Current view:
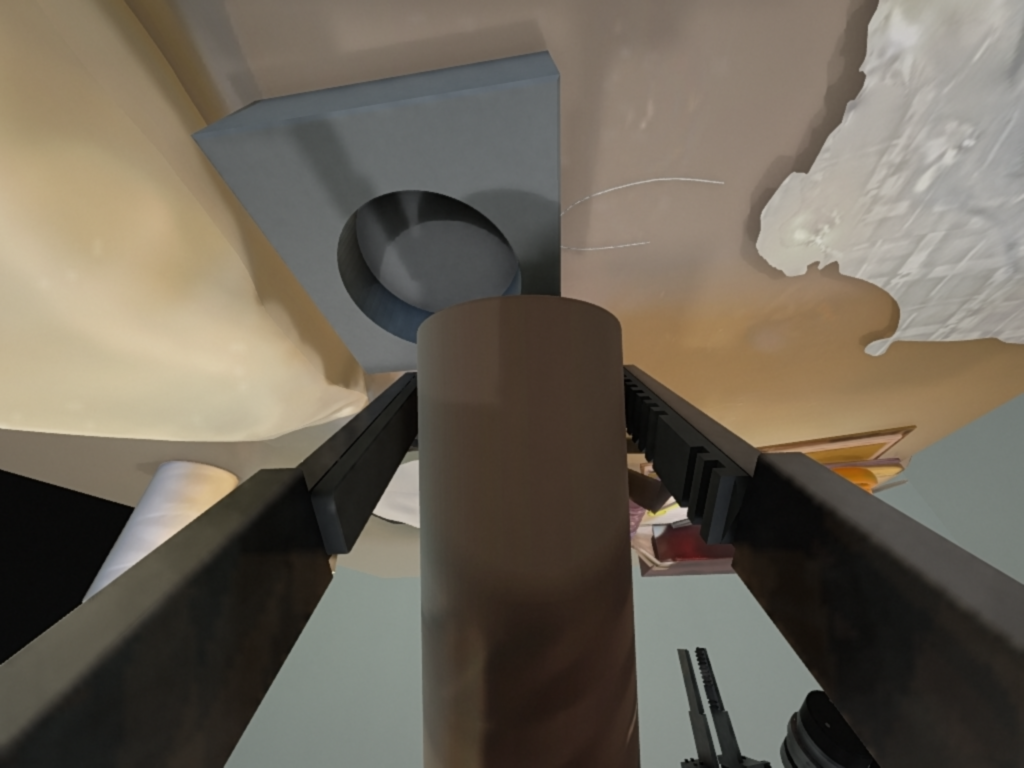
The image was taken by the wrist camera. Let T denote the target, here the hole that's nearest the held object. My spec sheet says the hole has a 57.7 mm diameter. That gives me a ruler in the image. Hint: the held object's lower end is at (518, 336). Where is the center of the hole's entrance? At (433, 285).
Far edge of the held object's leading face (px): (501, 360)
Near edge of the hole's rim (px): (430, 191)
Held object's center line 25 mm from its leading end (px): (521, 423)
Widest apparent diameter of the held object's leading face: 203 px
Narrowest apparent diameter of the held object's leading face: 69 px
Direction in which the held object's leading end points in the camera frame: [-0.03, -0.98, 0.18]
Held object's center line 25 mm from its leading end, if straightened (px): (521, 408)
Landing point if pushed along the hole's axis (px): (516, 288)
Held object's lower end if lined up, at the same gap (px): (422, 333)
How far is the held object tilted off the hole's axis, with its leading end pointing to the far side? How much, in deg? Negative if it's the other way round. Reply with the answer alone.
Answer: -27
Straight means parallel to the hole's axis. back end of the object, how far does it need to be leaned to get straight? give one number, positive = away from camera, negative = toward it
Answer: -27°
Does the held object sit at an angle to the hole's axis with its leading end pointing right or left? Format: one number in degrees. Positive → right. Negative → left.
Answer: -5
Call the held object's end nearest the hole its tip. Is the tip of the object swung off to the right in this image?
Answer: No.
